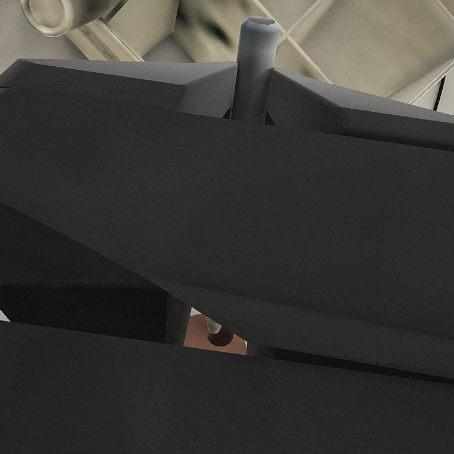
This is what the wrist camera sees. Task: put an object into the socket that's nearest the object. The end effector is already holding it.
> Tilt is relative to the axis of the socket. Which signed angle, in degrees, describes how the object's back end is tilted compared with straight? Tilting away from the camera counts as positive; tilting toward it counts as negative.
+5°
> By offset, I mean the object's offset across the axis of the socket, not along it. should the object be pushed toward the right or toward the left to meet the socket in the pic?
toward the right
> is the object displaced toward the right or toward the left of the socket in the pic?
toward the left
